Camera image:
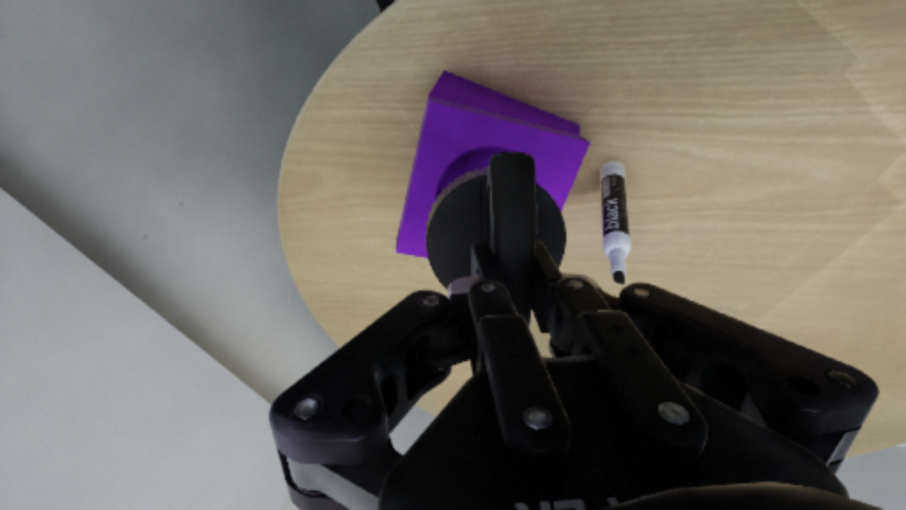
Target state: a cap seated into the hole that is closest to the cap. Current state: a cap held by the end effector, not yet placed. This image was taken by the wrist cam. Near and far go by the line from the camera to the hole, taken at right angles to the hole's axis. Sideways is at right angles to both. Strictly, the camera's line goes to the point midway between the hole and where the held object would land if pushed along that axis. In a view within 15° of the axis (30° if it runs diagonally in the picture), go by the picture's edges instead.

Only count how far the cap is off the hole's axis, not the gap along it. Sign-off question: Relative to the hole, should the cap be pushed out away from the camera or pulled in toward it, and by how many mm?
Out away from the camera, 15 mm
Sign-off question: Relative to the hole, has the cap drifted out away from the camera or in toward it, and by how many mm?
In toward the camera, 15 mm
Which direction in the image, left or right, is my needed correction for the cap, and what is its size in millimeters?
Right, 6 mm
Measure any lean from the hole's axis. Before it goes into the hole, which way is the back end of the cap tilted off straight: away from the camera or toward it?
The back end is tilted 12° toward the camera.
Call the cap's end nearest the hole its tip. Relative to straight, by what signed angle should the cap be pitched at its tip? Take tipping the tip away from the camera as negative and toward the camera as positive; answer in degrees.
+12°
